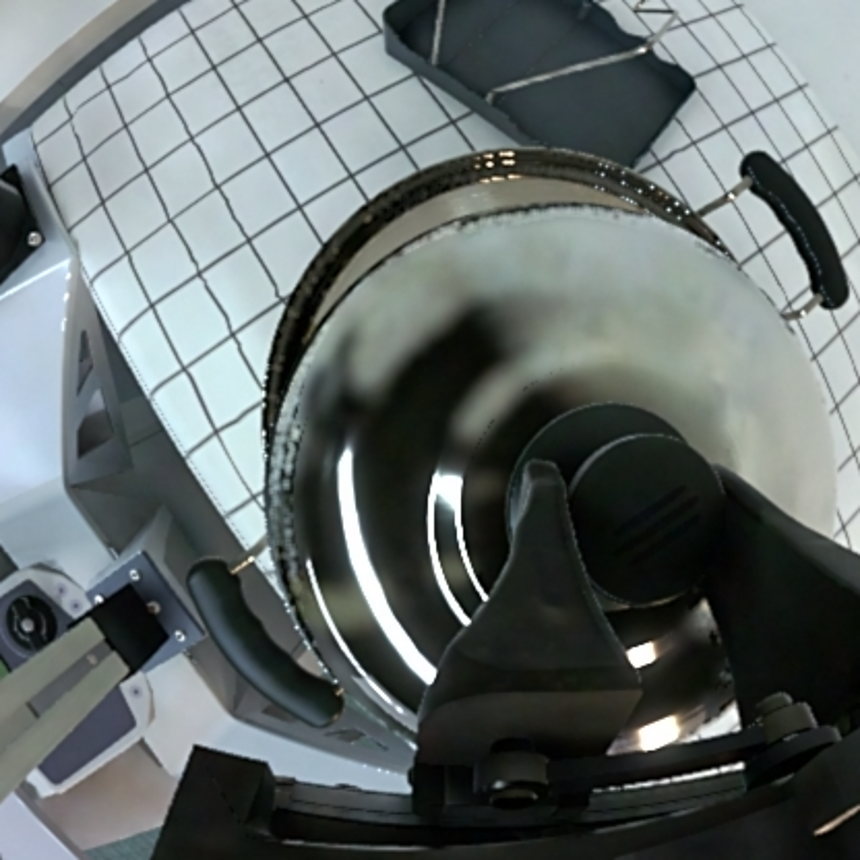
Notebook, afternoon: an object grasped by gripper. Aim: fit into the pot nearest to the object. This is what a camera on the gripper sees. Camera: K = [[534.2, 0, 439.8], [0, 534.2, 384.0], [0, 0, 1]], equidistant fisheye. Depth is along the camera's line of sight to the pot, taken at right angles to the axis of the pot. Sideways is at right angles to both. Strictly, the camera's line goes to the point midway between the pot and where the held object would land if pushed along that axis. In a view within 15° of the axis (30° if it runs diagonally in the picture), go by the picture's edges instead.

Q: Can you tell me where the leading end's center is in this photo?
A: [573, 496]
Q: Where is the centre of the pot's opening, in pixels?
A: [556, 421]
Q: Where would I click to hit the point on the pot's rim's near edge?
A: [288, 315]
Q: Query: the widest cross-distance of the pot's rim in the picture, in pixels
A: 527
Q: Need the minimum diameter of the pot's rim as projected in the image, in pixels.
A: 508
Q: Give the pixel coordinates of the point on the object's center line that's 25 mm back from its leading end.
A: [592, 503]
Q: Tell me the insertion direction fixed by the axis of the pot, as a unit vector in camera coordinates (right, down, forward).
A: [-0.06, 0.02, 1.00]
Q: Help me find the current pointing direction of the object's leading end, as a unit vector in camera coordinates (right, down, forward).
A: [0.02, 0.13, 0.99]
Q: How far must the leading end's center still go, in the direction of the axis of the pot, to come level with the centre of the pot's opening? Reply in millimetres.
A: Can't tell exactly at this size: roughly 18 to 40 mm. A closer look would help.
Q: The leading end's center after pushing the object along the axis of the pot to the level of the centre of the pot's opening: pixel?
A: [554, 485]
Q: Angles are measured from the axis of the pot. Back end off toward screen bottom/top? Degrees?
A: Toward screen top, 4°
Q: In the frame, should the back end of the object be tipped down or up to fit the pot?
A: down
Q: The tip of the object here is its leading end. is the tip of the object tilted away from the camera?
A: yes
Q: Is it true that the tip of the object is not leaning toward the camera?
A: Yes
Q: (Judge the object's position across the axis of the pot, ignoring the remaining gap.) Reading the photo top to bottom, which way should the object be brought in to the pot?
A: Toward the top
